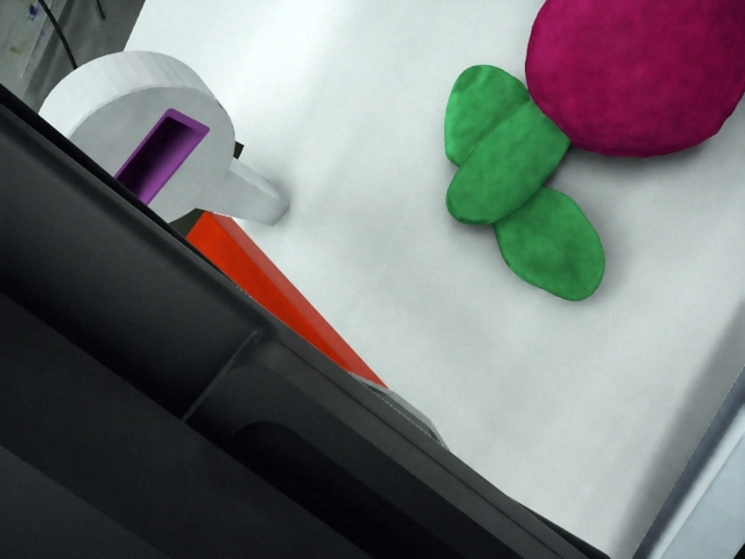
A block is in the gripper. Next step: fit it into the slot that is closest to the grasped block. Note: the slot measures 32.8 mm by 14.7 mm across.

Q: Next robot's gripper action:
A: Swing the block's rear end 7° left and 2° towards the camera, pivoting on its leading end. Shift the block 5 mm right and 4 mm away from the camera. Then slide it straight in.

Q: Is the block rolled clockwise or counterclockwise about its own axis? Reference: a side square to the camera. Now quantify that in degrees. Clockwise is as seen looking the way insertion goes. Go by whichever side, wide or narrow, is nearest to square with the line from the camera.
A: 27° counterclockwise

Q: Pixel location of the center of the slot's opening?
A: (152, 165)

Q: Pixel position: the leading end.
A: (187, 254)

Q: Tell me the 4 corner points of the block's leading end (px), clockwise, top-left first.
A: (204, 208), (231, 216), (172, 296), (142, 293)

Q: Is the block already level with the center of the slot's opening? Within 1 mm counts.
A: No

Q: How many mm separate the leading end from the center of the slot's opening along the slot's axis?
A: 38 mm

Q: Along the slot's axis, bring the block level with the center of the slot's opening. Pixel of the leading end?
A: (132, 166)

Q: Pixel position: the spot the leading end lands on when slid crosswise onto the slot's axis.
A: (208, 251)
